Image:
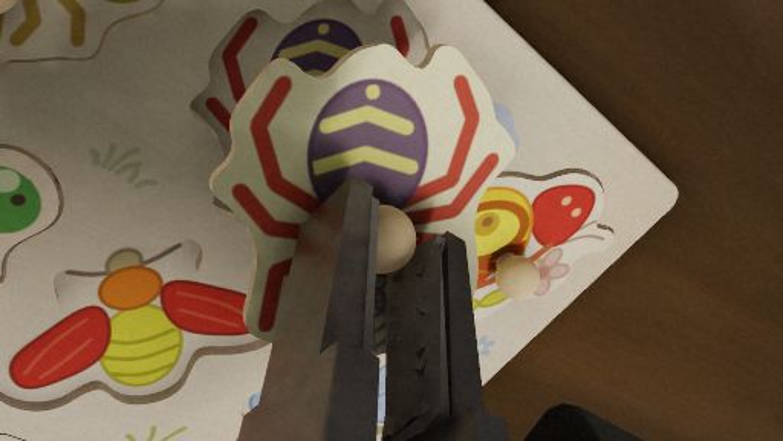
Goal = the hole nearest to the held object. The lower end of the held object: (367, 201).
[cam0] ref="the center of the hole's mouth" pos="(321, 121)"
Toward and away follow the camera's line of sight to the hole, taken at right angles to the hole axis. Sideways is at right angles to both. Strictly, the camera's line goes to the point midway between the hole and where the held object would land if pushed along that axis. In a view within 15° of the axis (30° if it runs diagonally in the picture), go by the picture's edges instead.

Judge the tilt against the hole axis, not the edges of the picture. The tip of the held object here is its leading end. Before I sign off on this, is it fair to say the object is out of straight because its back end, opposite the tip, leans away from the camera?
No
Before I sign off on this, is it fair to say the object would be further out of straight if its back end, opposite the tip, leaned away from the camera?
No
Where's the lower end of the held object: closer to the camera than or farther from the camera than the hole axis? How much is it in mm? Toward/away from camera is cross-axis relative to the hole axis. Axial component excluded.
Closer, 9.2 mm
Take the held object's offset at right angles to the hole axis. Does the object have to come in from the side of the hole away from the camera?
No
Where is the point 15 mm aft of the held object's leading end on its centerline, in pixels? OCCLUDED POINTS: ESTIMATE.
(392, 223)
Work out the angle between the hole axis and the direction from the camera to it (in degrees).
35°
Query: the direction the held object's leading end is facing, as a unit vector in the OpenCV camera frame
[-0.33, -0.29, 0.90]
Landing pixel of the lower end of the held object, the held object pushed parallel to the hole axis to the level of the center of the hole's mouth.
(304, 92)
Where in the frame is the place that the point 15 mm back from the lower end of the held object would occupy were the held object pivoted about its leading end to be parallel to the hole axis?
(394, 249)
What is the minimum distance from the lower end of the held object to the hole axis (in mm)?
9.2 mm
